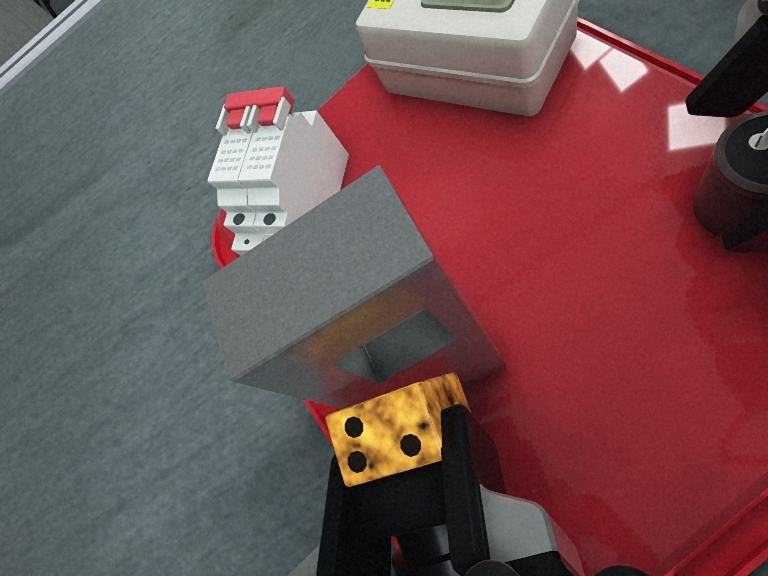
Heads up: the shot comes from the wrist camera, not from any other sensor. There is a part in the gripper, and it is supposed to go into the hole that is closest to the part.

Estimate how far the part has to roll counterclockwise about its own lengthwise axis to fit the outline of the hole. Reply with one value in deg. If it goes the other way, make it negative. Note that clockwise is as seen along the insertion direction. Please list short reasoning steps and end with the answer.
Across its leading end, its midline runs from (353, 407) to (440, 375)
Matched to the hole, that would run from (350, 408) to (441, 375)
So it's rolled about 9° counterclockwise
=> -9
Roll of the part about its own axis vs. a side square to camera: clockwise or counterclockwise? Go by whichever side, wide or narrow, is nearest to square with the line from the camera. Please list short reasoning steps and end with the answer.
Across its leading end, its midline runs from (353, 407) to (440, 375)
Square to the camera, that would run from (347, 408) to (442, 375)
So it's rolled about 24° counterclockwise
=> Counterclockwise
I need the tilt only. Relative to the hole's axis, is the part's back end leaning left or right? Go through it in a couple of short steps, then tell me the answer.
Leading end at (394, 392)
30 mm back along its center line: (432, 502)
If it were straight, that would be at (444, 500)
The difference has a component of 13.2 px left
At about 3.94 px/mm, that's 13.2 / 3.94 = 3.4 mm
Its back end leans asin(3.4 / 30) = 7° that way, so its leading end points right
=> Left
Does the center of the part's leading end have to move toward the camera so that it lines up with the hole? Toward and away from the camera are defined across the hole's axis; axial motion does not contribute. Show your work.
Leading end at (394, 392), hole at (399, 350)
Gap along the axis ≈ 9.9 mm
Pushed straight in, it lands at (380, 361)
Its miss has a component of 1.6 px away from the camera
Scale that way ≈ 1.22 px/mm
Offset = 1.6 / 1.22 = 1.3 mm
=> Yes
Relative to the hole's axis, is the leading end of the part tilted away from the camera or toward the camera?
Toward
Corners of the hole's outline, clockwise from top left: (329, 363), (425, 306), (456, 339), (379, 384)
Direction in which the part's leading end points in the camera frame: [-0.32, -0.92, 0.24]
